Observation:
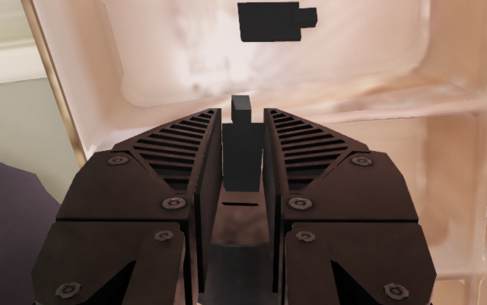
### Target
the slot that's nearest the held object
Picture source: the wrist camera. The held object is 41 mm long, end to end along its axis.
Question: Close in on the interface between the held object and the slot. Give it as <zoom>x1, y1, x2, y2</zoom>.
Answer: <zoom>120, 40, 310, 230</zoom>
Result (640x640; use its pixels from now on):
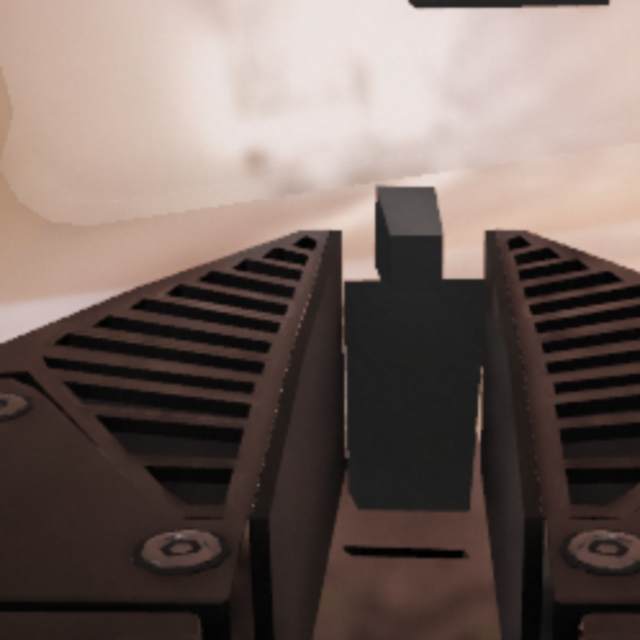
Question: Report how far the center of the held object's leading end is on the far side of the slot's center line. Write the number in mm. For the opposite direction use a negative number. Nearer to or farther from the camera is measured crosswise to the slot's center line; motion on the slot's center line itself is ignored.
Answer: -1.6
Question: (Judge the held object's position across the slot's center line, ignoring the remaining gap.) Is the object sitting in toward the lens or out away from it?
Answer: in
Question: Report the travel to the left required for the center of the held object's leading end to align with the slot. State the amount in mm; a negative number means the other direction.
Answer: 0.5
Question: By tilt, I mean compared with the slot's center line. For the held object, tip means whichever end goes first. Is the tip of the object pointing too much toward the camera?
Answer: No
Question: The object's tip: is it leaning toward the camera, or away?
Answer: away
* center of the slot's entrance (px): (406, 553)
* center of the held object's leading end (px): (410, 513)
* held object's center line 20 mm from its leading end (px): (411, 372)
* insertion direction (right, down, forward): [0.00, 0.92, 0.40]
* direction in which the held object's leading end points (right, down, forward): [-0.01, 0.80, 0.60]
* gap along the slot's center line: 6.2 mm
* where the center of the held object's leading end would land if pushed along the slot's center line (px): (410, 560)
